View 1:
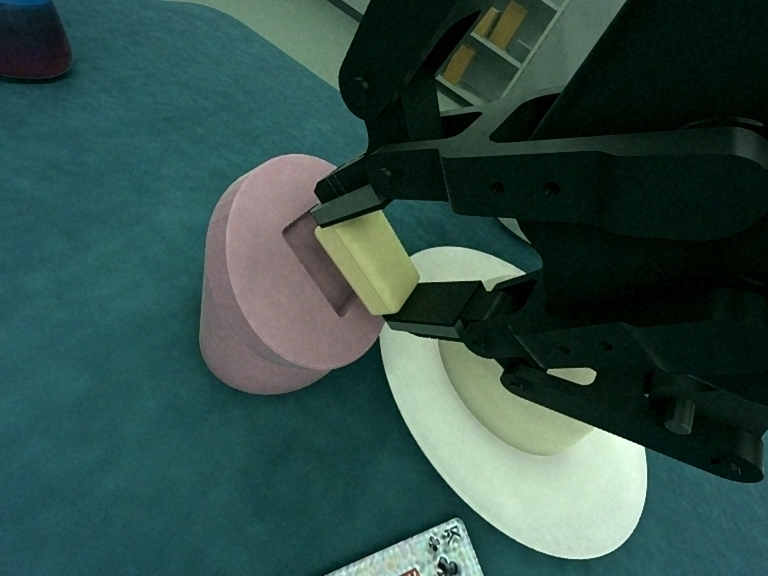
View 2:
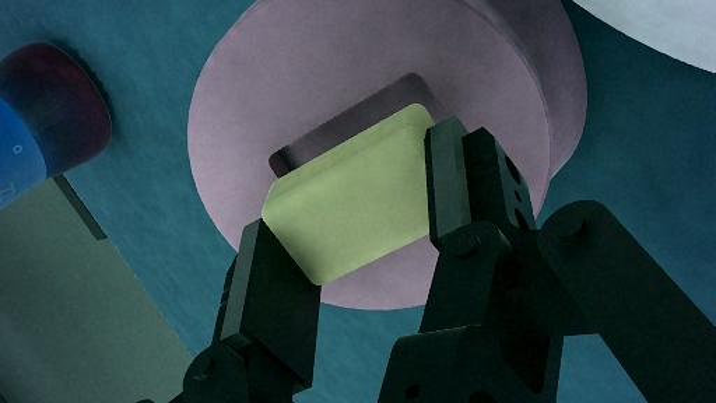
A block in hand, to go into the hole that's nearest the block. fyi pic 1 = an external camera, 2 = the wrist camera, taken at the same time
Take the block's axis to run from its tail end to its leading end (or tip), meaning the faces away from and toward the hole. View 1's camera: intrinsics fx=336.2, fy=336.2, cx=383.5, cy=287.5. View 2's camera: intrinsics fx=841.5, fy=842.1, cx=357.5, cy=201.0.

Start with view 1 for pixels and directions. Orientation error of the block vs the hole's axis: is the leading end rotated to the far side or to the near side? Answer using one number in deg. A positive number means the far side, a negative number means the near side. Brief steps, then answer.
If it were straight, the block would be seen about 49° from end-on
It's seen about 45° from end-on
Its tail end leans 49 - 45 = 4° to the near side, so its leading end points to the far side
Answer: 4

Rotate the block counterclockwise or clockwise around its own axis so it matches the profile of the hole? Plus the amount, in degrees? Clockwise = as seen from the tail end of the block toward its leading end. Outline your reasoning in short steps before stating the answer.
Across its leading end, its midline runs from (328,216) to (384,299)
Matched to the hole, that would run from (328,216) to (384,299)
So it's rolled about 0°
Answer: 0 degrees

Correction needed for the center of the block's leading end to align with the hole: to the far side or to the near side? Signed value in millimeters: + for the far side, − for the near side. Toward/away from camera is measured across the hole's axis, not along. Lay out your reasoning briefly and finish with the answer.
View 1: leading end at (358,260), hole at (330,261)
View 2: leading end at (369,180), hole at (366,159)
Let g be the gap along the axis, d the offset away from view 1's camera, and s the offset downward in view 1
s ≈ 2.3 mm
In view 1 it looks 10.9 mm out along the axis: 0.7 g + 0.71 d - 0.01 s = 10.9
In view 2 it looks 4.6 mm out along the axis: 0.43 g - 0.86 d - 0.29 s = 4.6
Solving: g = 14.5 mm, d = 1.1 mm
Answer: -1.1
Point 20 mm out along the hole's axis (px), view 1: (365,252)
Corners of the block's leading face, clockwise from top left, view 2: (267,182), (419,96), (475,178), (326,253)
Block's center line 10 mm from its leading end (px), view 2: (364,203)
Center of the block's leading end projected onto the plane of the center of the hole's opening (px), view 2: (375,154)
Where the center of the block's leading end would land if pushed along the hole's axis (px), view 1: (333,265)

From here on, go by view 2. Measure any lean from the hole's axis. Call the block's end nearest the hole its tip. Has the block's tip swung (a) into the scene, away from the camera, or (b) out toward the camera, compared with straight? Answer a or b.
b

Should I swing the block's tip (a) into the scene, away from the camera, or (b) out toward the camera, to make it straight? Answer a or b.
a
